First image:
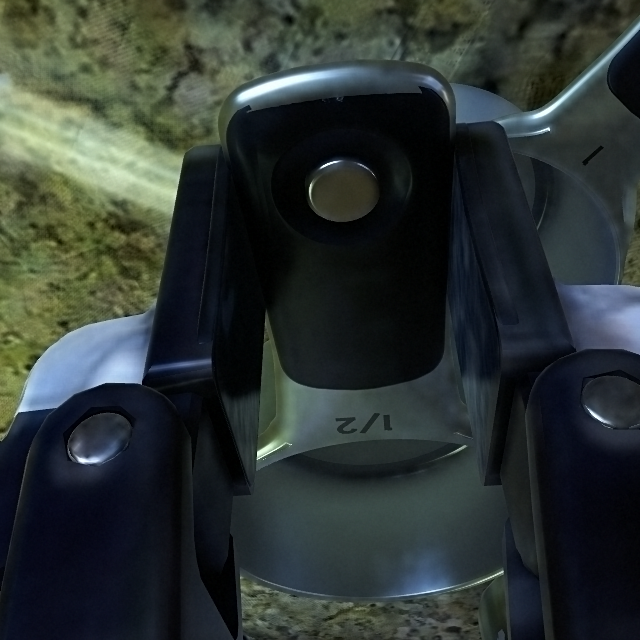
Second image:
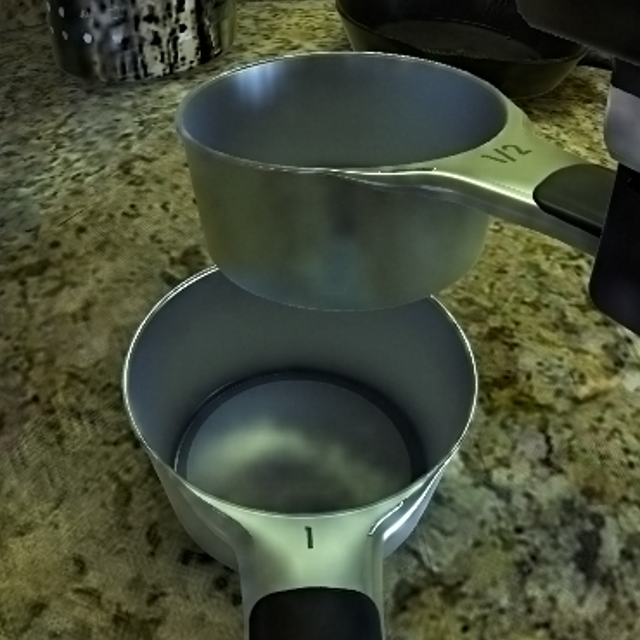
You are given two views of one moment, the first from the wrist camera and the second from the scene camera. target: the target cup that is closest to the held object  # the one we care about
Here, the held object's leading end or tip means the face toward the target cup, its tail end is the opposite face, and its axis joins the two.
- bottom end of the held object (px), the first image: (370, 400)
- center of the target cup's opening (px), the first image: (447, 299)
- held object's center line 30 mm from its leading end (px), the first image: (379, 515)
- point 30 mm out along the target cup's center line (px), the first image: (468, 385)
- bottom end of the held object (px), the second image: (345, 231)
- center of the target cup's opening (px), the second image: (301, 360)
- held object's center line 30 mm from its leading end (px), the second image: (344, 115)
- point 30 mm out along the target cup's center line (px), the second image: (303, 264)
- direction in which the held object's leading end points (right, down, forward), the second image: [0.02, 0.68, 0.73]
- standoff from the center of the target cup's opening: 0.0229 m
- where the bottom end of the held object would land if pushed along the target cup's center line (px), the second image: (339, 300)
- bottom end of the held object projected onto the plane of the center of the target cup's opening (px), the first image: (363, 335)
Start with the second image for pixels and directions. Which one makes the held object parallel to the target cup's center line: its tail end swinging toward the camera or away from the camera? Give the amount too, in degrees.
toward, 5°
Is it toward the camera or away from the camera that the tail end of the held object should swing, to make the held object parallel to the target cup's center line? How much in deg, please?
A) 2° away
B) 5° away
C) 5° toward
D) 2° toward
C
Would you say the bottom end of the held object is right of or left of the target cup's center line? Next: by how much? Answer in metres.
right, 0.0089 m
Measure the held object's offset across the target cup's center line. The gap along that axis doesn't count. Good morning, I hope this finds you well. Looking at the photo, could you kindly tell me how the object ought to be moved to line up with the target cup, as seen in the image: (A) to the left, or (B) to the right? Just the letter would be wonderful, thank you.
A
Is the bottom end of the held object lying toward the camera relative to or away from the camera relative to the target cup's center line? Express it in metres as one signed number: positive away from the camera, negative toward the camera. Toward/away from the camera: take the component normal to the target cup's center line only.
0.0221
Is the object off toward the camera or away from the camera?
away from the camera
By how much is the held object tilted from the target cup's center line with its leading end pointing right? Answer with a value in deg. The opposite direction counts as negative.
4
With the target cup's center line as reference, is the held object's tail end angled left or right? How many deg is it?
left, 4°
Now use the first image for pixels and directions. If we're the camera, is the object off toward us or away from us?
away from us
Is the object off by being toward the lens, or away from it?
Away from the lens, 7.5 mm.
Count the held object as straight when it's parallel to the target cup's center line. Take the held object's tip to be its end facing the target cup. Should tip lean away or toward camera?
away
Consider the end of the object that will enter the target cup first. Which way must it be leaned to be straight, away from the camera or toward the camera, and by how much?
Away from the camera, 6°
